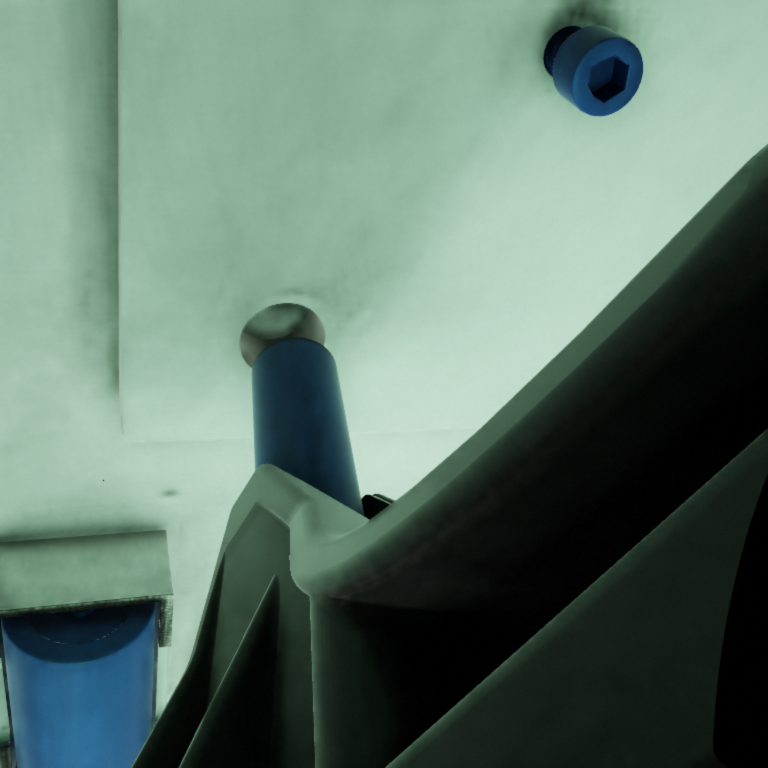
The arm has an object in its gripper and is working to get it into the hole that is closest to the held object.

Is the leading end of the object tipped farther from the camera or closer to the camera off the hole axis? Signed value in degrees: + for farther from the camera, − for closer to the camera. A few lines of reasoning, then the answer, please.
If it were straight, the object would be seen about 37° from end-on
It's seen about 33° from end-on
Its rear end leans 37 - 33 = 4° closer to the camera, so its leading end points farther from the camera
So: 4
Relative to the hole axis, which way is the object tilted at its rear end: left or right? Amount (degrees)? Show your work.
Leading end at [294, 372]
30 mm back along its center line: [305, 475]
If it were straight, that would be at [330, 478]
The difference has a component of 22.3 px left
At about 6.28 px/mm, that's 22.3 / 6.28 = 3.6 mm
Its rear end leans asin(3.6 / 30) = 7° that way, so its leading end points right
So: 7° left
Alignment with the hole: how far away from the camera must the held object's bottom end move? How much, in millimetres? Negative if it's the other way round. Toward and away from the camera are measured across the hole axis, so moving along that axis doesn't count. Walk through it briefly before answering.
Leading end at [294, 372], hole at [283, 341]
Gap along the axis ≈ 9.9 mm
Pushed straight in, it lands at [284, 343]
Its miss has a component of 3.2 px farther from the camera
Scale that way ≈ 4.2 px/mm
Offset = 3.2 / 4.2 = 0.8 mm
So: -0.8
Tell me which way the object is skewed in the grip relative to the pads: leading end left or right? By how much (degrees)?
1° right
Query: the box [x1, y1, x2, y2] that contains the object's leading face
[251, 335, 336, 407]
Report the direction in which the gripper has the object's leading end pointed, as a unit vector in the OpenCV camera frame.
[-0.14, -0.56, 0.82]
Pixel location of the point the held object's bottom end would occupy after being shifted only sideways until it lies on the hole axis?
[292, 369]
